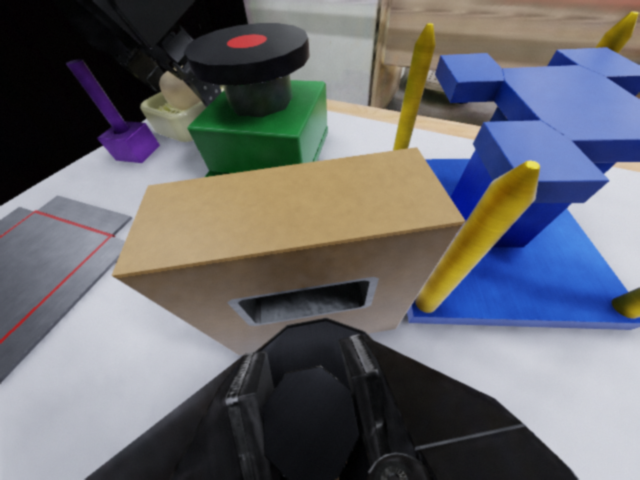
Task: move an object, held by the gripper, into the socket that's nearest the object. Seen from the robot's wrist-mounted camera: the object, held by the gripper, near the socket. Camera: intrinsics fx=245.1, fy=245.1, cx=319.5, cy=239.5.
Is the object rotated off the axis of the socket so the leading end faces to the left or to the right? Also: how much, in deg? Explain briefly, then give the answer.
Leading end at [310, 328]
30 mm back along its center line: [322, 412]
If it were straight, that would be at [320, 412]
The difference has a component of 2.1 px to the right
At about 2.76 px/mm, that's 2.1 / 2.76 = 0.8 mm
Its back end leans asin(0.8 / 30) = 2° that way, so its leading end points to the left
Final answer: 2 degrees left
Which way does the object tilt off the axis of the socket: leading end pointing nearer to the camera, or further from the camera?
nearer
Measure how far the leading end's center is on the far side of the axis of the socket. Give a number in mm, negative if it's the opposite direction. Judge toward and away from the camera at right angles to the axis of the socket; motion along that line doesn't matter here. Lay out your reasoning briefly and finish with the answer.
Leading end at [310, 328], socket at [307, 304]
Gap along the axis ≈ 11.0 mm
Pushed straight in, it lands at [307, 304]
Its miss has a component of 0.3 px further from the camera
Scale that way ≈ 0.84 px/mm
Offset = 0.3 / 0.84 = 0.4 mm
Final answer: 0.4
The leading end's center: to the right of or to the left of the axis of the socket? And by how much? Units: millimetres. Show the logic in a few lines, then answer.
Leading end at [310, 328], socket at [307, 304]
Gap along the axis ≈ 11.0 mm
Pushed straight in, it lands at [307, 304]
Its miss has a component of 0.4 px to the left
Scale that way ≈ 2.19 px/mm
Offset = 0.4 / 2.19 = 0.2 mm
Final answer: 0.2 mm left
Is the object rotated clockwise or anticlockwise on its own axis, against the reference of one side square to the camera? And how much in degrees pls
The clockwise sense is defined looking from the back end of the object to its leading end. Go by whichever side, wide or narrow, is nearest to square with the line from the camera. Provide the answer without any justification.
4 degrees anticlockwise
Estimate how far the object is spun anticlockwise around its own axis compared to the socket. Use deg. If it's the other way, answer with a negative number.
1
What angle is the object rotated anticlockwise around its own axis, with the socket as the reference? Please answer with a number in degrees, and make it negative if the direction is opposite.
1
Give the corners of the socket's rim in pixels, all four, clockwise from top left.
[235, 301], [370, 279], [364, 306], [256, 324]
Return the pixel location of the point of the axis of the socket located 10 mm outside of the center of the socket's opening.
[310, 326]
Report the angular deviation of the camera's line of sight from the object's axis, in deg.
77
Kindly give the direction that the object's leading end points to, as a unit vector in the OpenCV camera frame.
[-0.17, -0.83, 0.53]
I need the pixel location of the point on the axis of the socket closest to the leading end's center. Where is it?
[310, 328]
